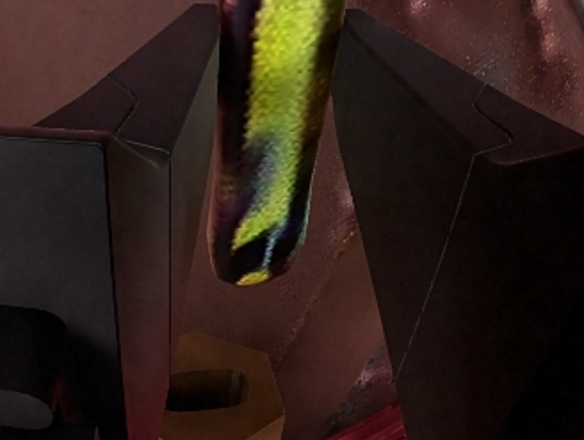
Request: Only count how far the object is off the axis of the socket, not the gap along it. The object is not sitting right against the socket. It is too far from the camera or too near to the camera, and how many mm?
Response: Too far from the camera, by 15 mm.
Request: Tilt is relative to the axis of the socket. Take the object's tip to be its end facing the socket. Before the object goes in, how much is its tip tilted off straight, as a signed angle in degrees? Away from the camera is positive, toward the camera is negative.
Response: +15°
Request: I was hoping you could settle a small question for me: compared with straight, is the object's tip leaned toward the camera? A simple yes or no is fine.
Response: No
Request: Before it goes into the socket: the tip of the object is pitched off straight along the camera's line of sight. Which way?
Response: Away from the lens
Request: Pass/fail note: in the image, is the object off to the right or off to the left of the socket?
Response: Off to the right
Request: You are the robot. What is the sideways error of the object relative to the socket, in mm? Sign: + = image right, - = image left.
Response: +8 mm
